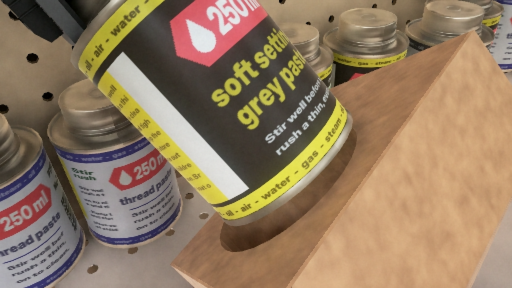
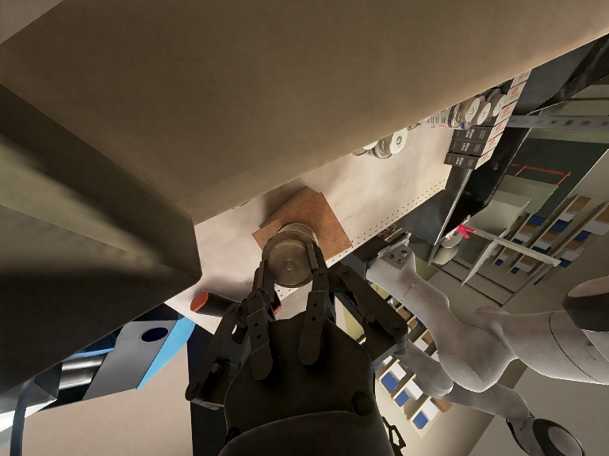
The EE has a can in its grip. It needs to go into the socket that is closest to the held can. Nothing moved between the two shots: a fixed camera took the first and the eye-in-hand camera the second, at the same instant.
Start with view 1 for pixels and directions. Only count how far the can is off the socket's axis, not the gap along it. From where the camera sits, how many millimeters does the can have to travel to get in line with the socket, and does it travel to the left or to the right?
5 mm, to the left
